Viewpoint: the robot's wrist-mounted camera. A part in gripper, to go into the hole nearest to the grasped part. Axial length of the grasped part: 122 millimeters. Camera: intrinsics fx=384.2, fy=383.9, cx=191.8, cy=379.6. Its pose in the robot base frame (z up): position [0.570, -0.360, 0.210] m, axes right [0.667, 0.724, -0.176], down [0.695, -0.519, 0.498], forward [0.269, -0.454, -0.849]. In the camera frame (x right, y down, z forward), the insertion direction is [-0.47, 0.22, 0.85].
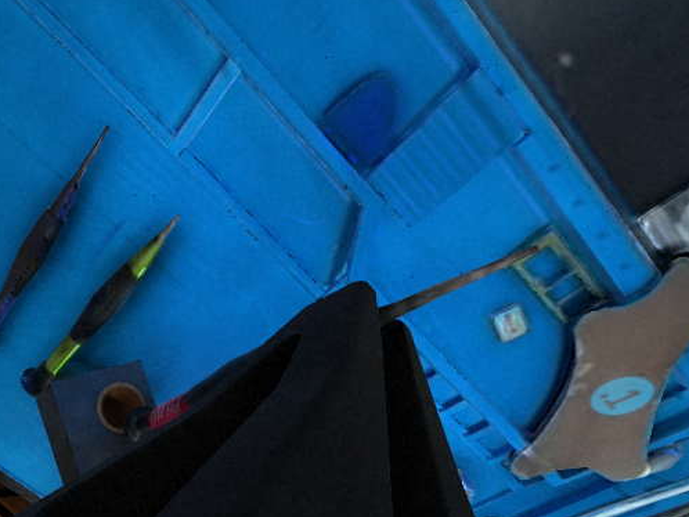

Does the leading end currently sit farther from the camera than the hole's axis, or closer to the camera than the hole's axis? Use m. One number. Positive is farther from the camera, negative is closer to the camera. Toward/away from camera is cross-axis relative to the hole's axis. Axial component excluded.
0.0018
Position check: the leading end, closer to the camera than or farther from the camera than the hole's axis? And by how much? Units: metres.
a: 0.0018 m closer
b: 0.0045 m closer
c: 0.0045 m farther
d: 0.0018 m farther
d
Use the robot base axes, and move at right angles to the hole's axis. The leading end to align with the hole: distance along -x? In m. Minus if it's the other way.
0.0093
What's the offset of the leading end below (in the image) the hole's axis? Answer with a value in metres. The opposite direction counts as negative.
0.0096
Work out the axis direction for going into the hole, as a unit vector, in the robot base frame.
[0.07, -0.85, -0.53]
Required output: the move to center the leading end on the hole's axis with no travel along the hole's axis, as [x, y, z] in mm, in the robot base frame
[-9.3, 0.9, -2.7]
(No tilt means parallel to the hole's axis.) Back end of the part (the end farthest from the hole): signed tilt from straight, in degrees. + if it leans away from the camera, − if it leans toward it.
5.3°
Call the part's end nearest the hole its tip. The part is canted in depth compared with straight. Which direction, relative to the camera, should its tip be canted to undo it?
Away from the camera
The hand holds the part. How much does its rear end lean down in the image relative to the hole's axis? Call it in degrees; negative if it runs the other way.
-2.2
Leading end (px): (139, 427)
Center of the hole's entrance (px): (122, 407)
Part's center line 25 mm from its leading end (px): (171, 413)
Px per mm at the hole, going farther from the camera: 2.5
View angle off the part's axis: 27.0°
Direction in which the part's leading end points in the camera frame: [-0.53, 0.29, 0.80]
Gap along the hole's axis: 0.0036 m
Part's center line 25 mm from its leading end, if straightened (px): (166, 418)
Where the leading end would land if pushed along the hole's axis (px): (136, 428)
